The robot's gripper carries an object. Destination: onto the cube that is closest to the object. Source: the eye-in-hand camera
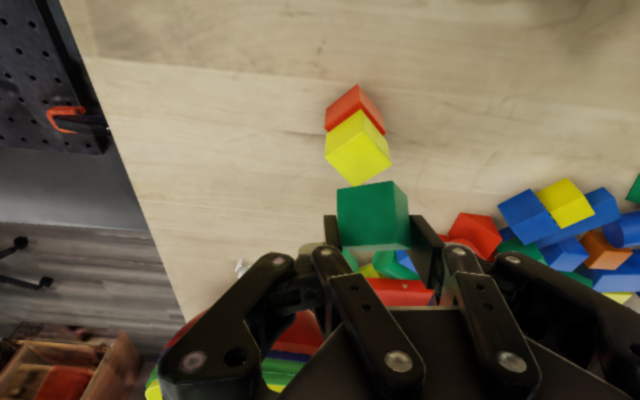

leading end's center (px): (373, 192)
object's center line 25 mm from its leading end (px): (375, 239)
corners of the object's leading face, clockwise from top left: (336, 188), (392, 179), (407, 195), (357, 201)
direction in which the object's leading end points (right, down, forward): [-0.01, -0.97, 0.26]
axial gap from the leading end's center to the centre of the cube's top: 30 mm
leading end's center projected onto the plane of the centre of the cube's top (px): (369, 160)
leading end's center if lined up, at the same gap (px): (361, 193)
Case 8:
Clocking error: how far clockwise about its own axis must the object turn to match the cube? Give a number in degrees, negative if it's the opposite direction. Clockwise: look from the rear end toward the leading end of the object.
-13
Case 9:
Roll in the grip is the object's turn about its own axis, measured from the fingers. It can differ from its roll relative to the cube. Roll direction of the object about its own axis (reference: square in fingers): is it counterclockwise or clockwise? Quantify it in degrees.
counterclockwise, 29°
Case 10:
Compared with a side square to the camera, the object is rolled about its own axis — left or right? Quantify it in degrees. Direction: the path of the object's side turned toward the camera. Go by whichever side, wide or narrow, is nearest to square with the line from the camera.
left, 18°
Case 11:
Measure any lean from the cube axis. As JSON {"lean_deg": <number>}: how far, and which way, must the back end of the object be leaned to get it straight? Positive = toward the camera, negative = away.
{"lean_deg": 34}
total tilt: 34°
